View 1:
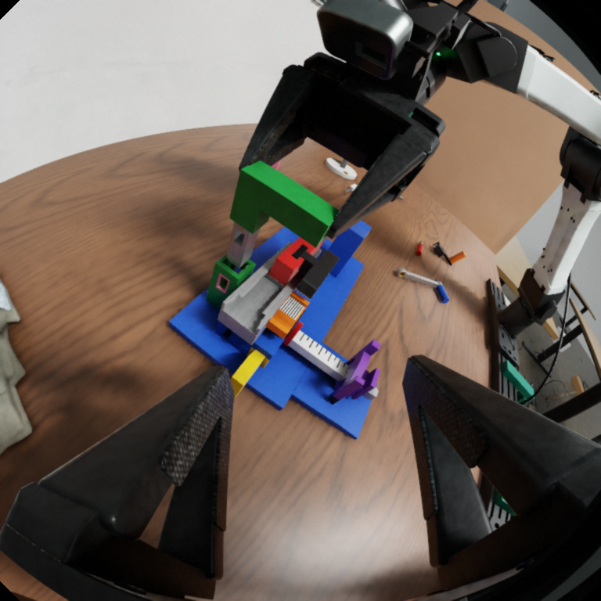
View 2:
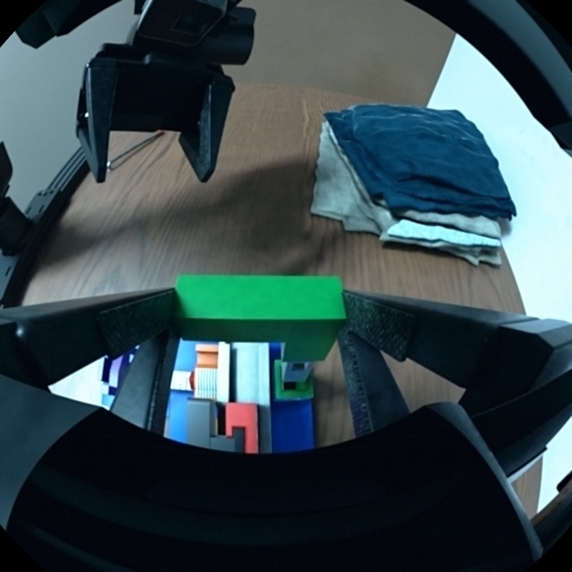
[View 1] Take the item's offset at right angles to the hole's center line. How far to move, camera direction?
3.1 mm away from the camera.
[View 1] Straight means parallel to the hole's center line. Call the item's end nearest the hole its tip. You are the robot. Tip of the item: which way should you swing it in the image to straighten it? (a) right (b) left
b
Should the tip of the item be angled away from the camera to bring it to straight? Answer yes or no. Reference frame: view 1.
no
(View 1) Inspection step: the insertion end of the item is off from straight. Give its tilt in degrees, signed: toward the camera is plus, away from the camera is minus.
-9°
